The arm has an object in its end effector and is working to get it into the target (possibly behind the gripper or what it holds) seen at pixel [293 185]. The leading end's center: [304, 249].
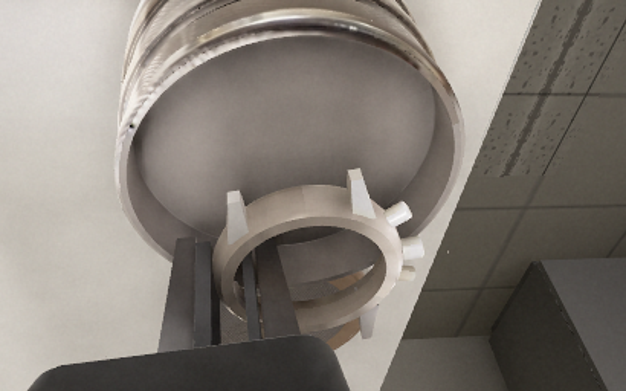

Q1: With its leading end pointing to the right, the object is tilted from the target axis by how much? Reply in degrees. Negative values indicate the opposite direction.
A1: -0.5

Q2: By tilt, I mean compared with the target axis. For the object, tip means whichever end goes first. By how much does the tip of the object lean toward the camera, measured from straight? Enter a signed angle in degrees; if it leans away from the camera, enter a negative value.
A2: -1.7°

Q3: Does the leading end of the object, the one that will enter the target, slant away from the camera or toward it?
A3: away

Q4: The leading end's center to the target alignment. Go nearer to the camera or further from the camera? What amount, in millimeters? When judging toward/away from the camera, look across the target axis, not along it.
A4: nearer, 18.1 mm

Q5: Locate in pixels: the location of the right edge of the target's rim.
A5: [455, 155]

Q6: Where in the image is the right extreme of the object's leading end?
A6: [393, 233]

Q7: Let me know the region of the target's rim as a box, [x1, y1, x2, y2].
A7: [125, 36, 453, 284]

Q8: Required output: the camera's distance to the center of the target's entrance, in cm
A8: 11.8 cm

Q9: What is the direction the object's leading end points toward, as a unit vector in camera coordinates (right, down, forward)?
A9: [-0.11, -0.72, 0.68]

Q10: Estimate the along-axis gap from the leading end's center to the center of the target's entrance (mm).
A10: 1.7 mm

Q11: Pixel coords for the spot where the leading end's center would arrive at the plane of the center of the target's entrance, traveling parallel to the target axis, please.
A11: [303, 244]

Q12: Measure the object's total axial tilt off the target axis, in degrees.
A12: 1.8 degrees
